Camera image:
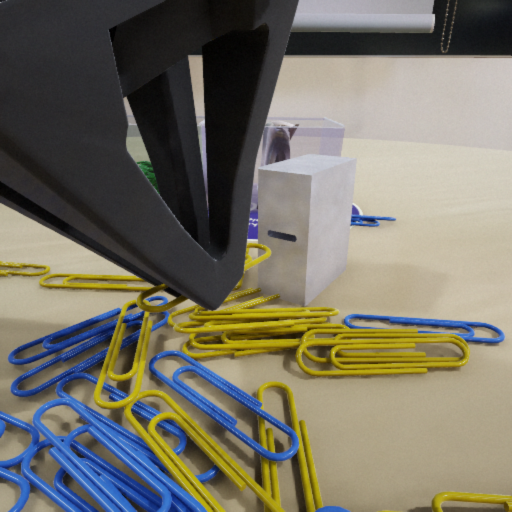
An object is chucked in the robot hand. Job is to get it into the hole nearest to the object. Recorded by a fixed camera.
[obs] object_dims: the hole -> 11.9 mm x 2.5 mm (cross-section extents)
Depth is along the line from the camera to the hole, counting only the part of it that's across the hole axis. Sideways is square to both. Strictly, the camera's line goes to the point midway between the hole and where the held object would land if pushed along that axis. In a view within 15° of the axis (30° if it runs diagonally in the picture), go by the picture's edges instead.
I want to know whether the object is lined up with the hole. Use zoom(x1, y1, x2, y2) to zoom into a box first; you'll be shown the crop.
zoom(220, 180, 320, 280)
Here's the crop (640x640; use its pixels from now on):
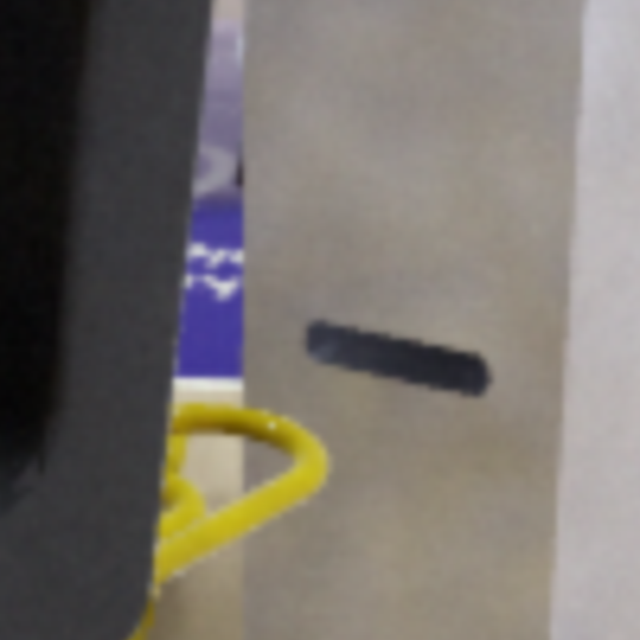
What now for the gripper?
Twist the object 5° anticlockwise, as seen from its rear end. Then push it straight in.
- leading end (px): (277, 424)
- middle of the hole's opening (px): (395, 358)
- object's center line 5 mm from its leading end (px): (222, 453)
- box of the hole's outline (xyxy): [303, 322, 491, 395]
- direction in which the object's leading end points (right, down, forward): [0.55, -0.30, 0.78]
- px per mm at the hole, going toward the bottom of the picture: 18.3
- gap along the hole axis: 12.5 mm
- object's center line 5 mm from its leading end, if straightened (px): (223, 454)
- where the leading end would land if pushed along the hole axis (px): (400, 356)
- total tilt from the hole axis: 1°
